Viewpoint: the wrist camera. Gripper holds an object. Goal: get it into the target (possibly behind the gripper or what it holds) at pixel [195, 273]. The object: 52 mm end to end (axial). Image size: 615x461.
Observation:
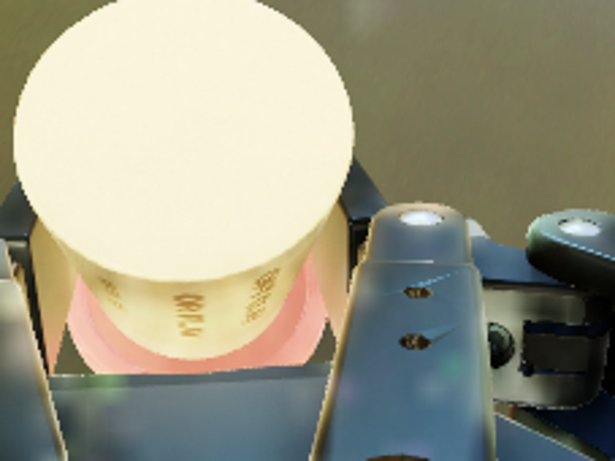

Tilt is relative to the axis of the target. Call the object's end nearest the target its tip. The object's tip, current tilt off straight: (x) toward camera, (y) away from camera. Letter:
y
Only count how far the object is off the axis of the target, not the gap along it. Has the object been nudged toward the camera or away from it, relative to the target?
Toward it
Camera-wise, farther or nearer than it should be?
Nearer
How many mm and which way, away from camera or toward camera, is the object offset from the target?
2.5 mm toward the camera.
